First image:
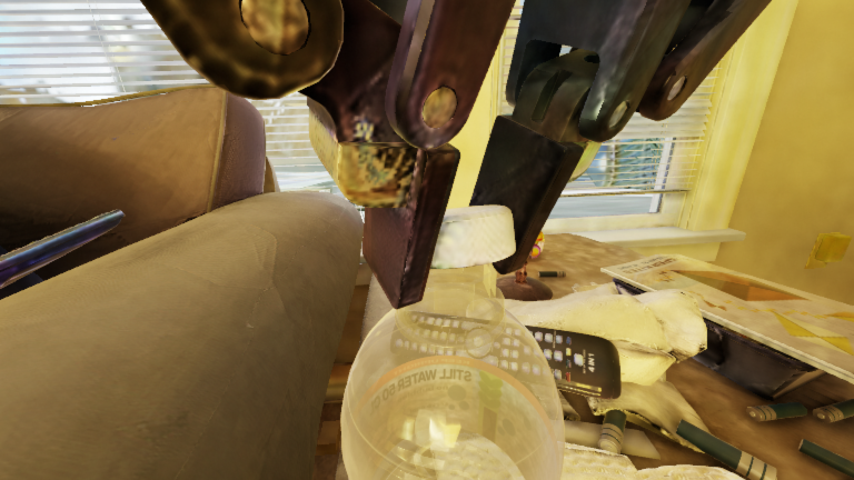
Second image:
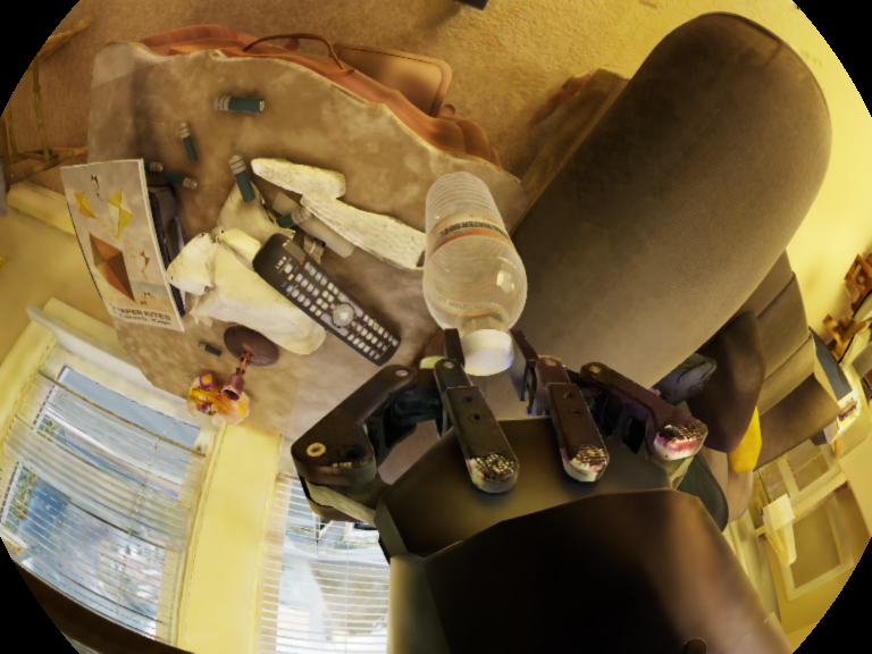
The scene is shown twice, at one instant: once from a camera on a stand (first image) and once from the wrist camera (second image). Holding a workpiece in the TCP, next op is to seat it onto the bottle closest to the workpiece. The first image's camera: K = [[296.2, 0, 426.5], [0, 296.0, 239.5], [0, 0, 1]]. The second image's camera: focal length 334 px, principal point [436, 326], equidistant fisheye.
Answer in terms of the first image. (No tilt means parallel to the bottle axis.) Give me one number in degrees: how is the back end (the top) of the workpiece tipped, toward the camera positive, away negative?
-8°

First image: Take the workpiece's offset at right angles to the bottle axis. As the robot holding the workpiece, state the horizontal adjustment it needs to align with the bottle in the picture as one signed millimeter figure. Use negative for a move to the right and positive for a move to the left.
+2 mm

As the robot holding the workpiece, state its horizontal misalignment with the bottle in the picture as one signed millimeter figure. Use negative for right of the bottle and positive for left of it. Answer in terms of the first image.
-2 mm

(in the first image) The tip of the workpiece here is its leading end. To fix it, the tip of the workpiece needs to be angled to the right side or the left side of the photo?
It needs to be angled to the left side.

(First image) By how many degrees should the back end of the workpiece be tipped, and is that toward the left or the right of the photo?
6°, toward the right.
